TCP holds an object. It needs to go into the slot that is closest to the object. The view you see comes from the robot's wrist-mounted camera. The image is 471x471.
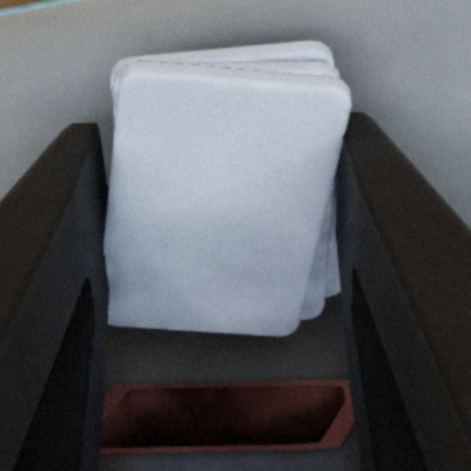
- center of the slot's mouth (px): (221, 415)
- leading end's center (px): (225, 318)
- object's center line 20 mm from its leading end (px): (226, 179)
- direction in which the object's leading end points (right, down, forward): [-0.01, 0.85, 0.52]
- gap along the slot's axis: 8 mm
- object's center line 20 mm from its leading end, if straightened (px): (225, 169)
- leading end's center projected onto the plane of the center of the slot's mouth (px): (224, 371)

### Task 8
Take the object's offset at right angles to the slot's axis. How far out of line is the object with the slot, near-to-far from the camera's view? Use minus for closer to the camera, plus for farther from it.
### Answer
+6 mm

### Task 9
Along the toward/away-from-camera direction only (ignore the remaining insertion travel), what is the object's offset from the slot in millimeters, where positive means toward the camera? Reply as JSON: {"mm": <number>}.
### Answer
{"mm": -6}

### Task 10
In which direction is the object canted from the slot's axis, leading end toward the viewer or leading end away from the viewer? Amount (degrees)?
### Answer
away, 5 degrees

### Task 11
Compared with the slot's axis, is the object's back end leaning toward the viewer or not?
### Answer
yes
